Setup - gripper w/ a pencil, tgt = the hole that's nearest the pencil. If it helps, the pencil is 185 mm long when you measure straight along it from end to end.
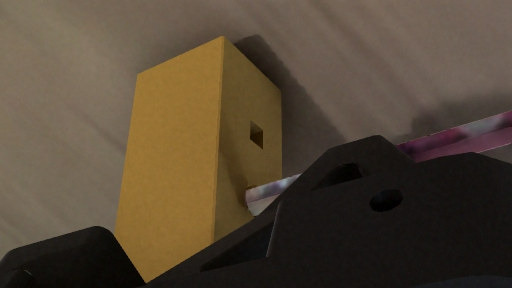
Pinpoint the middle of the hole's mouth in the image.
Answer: (255, 201)
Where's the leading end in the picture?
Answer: (250, 203)
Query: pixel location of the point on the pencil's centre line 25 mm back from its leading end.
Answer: (342, 176)
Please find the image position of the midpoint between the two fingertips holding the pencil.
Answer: (362, 162)
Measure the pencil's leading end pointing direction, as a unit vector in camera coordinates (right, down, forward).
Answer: [-0.90, 0.29, 0.32]
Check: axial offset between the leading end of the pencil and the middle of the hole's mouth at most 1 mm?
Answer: yes
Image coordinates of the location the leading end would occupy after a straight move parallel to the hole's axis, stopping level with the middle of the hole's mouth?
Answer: (246, 204)
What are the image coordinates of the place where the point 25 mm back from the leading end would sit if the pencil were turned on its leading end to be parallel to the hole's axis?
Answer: (338, 177)
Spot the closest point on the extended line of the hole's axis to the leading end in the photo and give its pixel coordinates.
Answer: (258, 200)
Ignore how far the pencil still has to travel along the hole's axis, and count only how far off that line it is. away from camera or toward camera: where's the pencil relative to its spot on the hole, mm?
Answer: toward camera, 5 mm
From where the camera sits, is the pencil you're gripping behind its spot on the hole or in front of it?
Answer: In front
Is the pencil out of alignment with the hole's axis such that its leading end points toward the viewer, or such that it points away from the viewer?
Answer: toward
